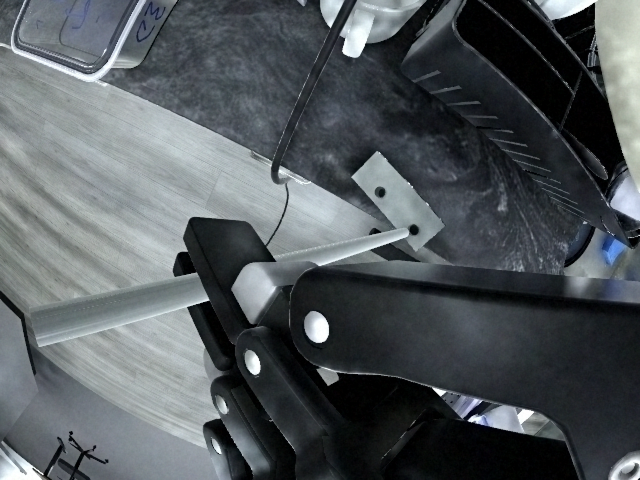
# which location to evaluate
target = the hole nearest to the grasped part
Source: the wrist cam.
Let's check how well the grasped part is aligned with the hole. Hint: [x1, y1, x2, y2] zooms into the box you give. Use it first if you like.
[340, 190, 440, 290]
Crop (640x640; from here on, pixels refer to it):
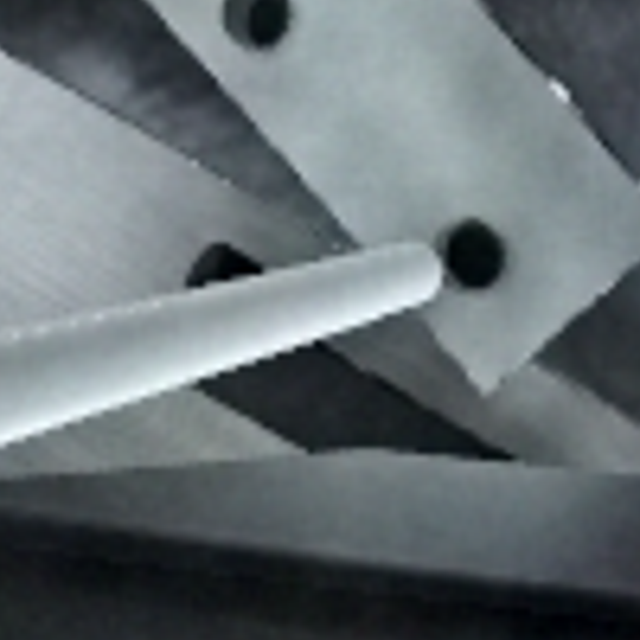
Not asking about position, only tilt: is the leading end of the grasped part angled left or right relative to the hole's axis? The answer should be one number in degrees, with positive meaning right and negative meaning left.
+7
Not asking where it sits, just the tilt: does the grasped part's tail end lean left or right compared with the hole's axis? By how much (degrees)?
Left, 7°
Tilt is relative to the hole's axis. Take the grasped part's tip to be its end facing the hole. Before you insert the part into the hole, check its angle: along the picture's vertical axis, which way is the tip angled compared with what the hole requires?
Up
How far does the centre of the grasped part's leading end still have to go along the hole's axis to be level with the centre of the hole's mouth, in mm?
Unclear when looking along the axis: about 0 to 21 mm. A side view would settle it.
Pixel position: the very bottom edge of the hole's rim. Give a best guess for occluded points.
(466, 294)
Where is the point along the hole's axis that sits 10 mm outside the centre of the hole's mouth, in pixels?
(457, 258)
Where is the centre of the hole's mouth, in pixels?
(467, 256)
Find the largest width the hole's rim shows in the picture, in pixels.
76 px
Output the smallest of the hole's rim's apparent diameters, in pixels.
73 px
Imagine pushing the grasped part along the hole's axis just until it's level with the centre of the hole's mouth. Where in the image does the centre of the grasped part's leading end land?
(416, 271)
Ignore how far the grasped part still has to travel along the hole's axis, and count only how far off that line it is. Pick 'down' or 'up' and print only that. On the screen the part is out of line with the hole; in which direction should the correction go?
up
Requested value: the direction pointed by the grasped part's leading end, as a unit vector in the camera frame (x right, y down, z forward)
[0.54, -0.10, 0.84]
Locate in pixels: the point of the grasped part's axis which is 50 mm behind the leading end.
(276, 310)
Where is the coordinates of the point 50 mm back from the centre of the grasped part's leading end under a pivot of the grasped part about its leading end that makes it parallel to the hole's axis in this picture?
(336, 290)
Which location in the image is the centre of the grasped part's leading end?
(412, 272)
